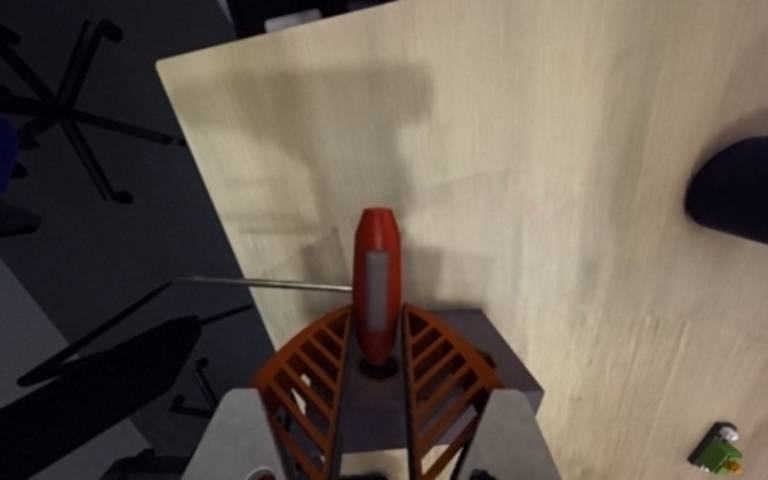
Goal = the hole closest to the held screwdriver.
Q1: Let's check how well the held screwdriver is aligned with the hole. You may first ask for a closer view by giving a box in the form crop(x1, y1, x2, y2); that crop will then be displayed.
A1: crop(250, 220, 470, 440)
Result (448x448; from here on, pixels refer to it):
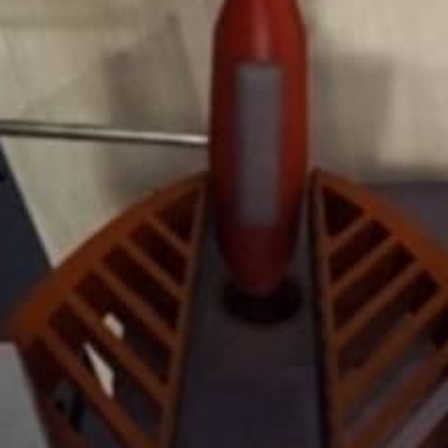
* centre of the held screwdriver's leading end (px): (256, 284)
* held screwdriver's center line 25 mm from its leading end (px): (257, 207)
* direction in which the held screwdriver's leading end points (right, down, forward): [-0.02, 0.95, 0.32]
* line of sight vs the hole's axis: 42°
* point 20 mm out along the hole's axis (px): (264, 243)
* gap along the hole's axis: 14.0 mm
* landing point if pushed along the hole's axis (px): (255, 322)

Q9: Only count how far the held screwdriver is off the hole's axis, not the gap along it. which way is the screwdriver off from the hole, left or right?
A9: left

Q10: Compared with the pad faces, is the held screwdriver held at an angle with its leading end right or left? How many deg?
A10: 2° left

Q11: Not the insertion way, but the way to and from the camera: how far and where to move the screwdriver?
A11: 8.7 mm farther from the camera

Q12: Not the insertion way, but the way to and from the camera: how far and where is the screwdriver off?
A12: 8.7 mm too close to the camera

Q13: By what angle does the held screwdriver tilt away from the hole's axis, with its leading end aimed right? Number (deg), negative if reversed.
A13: 1
